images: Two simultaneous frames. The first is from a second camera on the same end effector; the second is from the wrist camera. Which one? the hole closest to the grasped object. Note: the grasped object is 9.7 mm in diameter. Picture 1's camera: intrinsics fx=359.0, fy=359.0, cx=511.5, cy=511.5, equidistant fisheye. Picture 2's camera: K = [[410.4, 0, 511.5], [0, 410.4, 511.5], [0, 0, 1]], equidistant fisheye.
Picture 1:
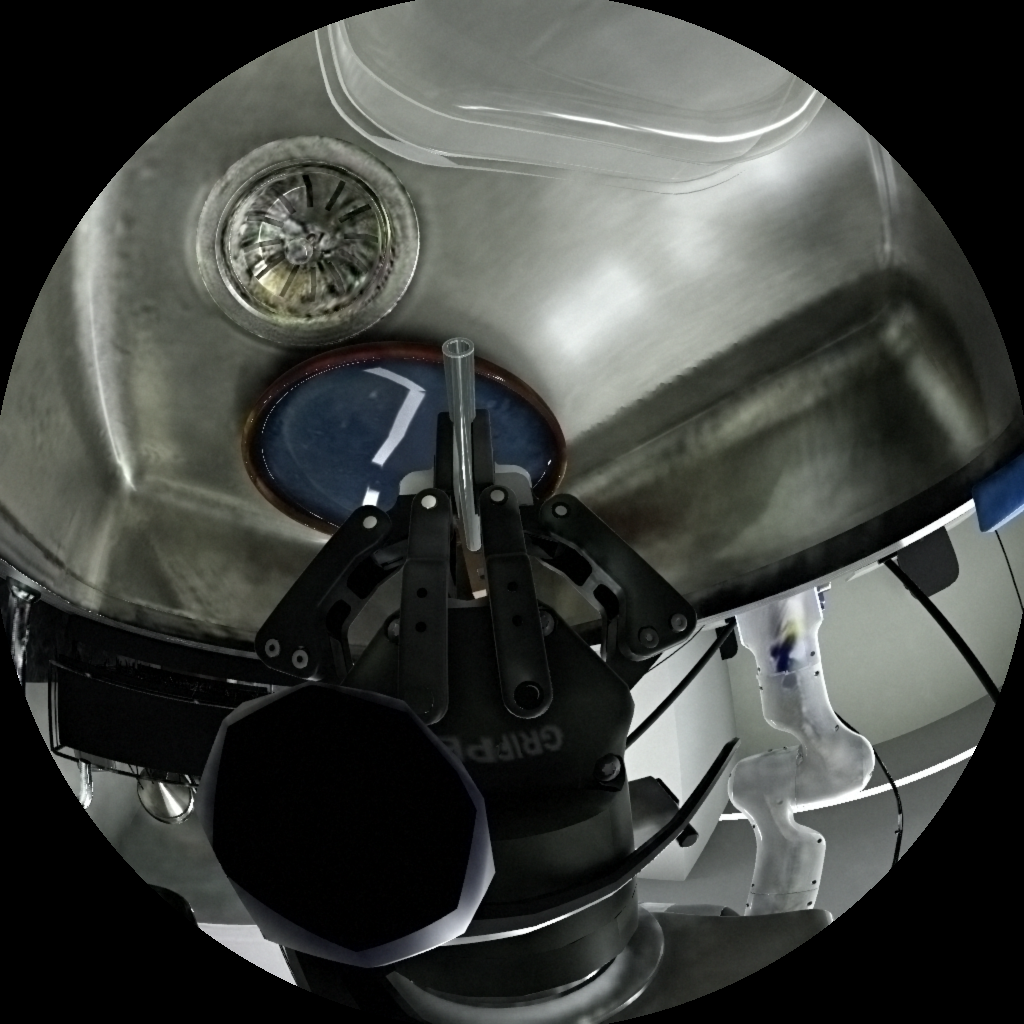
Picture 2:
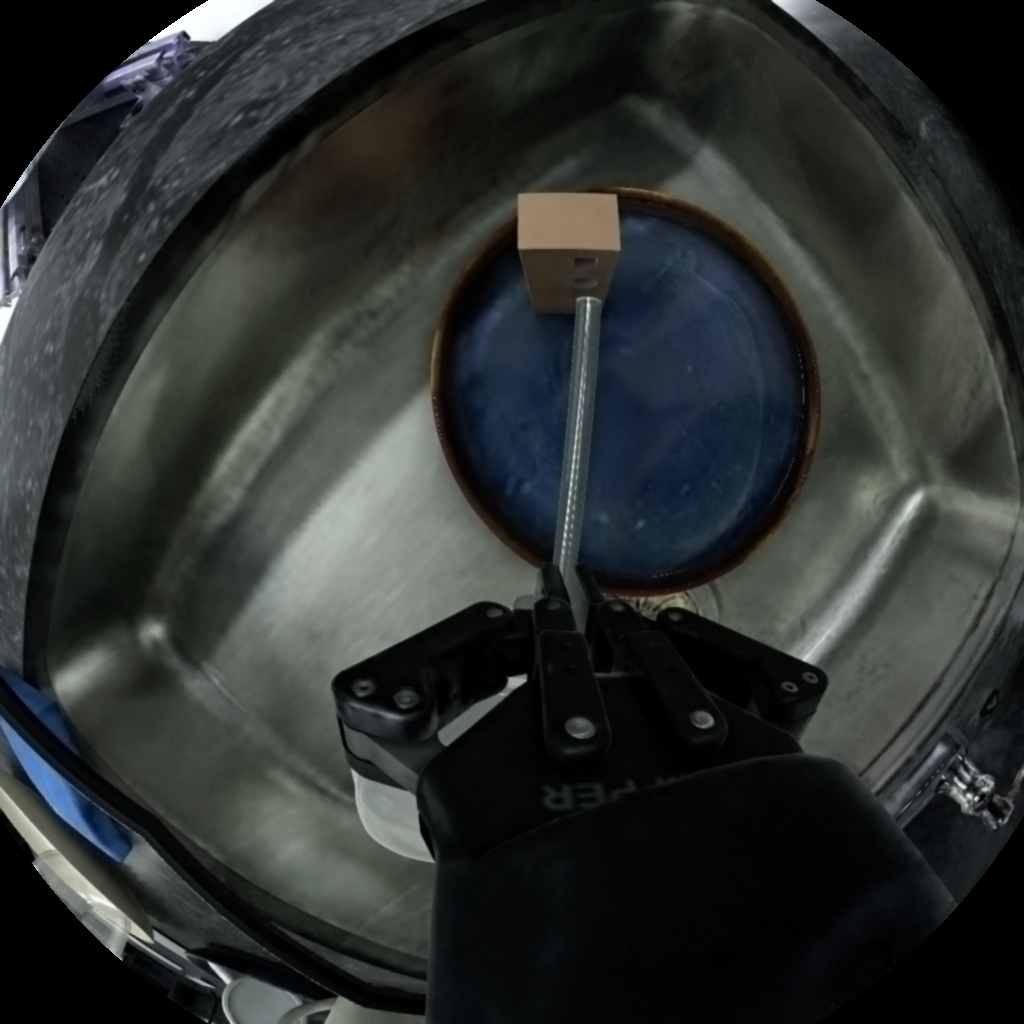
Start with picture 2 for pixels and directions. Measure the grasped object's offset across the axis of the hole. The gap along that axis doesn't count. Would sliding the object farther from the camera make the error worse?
No
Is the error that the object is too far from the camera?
No
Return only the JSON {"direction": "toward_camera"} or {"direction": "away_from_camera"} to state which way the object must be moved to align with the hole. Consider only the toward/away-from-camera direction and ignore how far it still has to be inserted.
{"direction": "away_from_camera"}
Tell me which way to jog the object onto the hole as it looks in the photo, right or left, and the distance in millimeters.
Left, 2 millimeters
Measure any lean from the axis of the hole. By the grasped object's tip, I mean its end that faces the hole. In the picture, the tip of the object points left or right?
right
